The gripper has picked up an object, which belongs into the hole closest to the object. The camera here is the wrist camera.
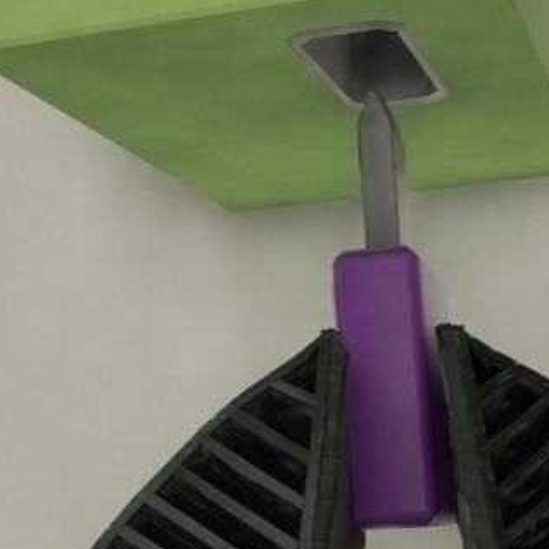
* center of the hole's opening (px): (373, 69)
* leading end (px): (378, 99)
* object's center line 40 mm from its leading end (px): (407, 478)
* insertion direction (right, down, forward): [-0.05, -0.98, 0.17]
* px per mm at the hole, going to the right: 9.8
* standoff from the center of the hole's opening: 0.16 cm
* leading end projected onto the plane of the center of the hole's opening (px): (377, 84)
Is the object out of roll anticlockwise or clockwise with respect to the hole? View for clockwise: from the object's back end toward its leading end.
clockwise
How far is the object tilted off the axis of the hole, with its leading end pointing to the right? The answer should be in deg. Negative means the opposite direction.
0
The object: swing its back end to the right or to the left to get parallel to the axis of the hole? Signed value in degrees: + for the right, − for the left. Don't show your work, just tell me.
0
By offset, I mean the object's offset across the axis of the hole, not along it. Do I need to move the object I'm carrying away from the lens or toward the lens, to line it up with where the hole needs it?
I need to move it toward the lens.
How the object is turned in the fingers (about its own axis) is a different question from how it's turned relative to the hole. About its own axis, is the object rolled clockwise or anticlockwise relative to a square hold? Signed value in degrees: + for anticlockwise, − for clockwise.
6
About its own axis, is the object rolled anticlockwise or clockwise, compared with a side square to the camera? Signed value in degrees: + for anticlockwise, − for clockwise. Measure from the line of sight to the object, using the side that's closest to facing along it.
8
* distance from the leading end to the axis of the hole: 0.56 cm
